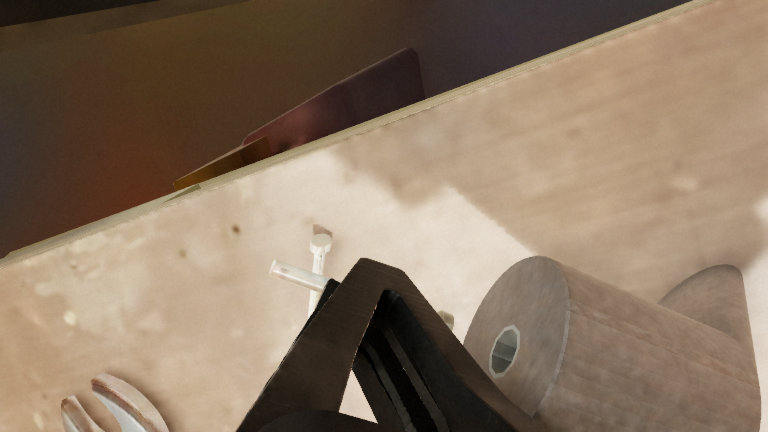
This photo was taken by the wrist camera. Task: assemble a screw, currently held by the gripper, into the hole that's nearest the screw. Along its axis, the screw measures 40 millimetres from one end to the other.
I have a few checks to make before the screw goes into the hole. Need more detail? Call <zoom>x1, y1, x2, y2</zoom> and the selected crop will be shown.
<zoom>390, 280, 520, 410</zoom>
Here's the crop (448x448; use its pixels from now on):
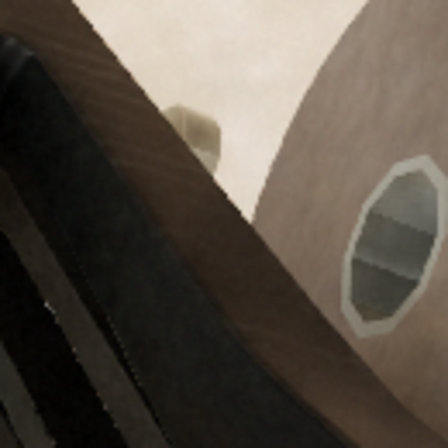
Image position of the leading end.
(199, 166)
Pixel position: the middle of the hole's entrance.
(393, 245)
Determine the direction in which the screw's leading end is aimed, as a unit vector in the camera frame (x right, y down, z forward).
[0.91, 0.35, 0.25]
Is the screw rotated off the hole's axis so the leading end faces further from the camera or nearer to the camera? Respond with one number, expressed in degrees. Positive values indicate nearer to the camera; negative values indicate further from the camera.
0
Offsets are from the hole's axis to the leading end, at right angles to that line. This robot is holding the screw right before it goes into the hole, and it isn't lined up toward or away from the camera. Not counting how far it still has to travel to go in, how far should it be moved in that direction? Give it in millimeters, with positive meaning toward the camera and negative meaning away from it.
+5.7 mm
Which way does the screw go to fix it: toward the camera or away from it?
Toward the camera, 5.7 mm.
